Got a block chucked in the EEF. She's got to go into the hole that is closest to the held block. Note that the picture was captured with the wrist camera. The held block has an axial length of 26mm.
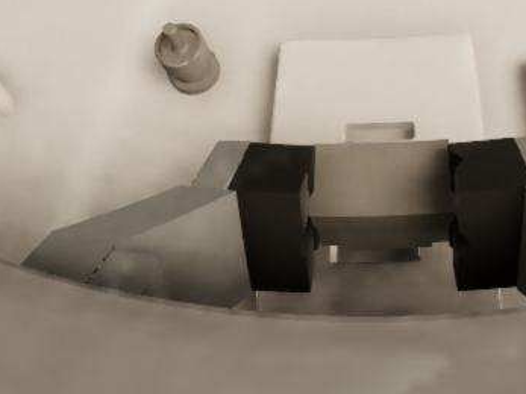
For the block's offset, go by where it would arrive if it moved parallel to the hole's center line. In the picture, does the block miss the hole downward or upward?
It misses downward in the picture.
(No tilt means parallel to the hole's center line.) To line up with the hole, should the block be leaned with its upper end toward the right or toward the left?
Its upper end should be leaned toward the left.
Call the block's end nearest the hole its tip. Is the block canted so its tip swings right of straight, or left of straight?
Left
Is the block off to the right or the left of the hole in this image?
The right
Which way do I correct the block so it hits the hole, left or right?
left
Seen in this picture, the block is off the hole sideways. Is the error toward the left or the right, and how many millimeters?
Toward the right, 3.1 mm
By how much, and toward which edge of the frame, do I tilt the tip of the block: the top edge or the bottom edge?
4° toward the top edge
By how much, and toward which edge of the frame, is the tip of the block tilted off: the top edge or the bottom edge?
4° toward the bottom edge
